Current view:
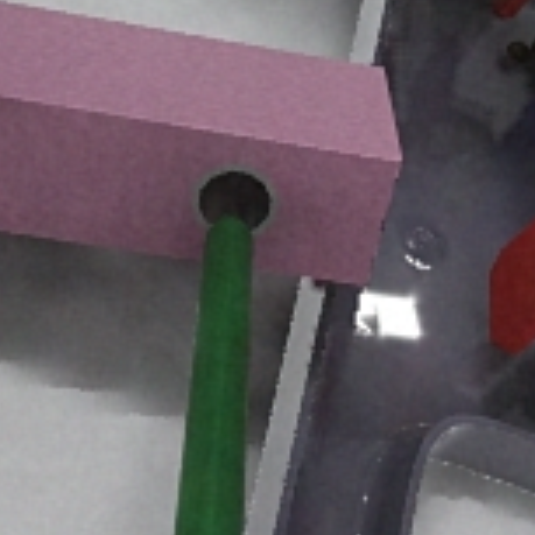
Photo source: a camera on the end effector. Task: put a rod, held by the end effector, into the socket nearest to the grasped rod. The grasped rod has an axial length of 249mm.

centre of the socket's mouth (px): [234, 202]
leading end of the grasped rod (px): [230, 220]
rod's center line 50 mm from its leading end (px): [219, 384]
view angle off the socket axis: 30°
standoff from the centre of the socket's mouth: 1.4 mm
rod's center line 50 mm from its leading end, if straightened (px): [222, 388]
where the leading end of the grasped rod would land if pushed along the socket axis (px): [231, 216]
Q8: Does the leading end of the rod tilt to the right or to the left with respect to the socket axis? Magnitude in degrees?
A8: right, 1°
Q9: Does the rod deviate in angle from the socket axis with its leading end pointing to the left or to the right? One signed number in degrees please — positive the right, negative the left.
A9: +1
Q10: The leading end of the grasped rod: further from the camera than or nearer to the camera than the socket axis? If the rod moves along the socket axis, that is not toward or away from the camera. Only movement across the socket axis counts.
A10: further
